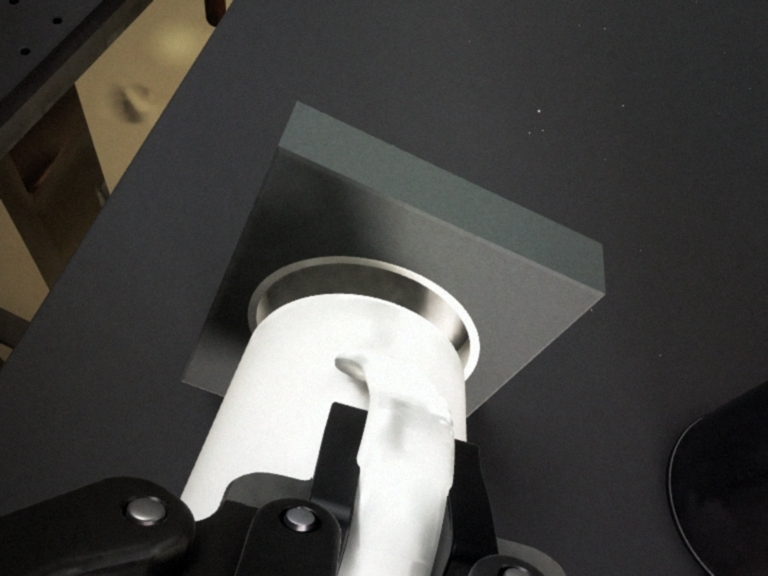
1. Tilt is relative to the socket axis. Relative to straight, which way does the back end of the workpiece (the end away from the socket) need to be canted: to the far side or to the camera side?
Far side

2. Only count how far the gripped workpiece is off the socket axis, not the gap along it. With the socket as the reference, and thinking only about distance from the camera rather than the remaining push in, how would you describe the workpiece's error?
Closer to the camera than the target

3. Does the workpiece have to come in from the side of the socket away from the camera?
No

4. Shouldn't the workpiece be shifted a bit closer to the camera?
No
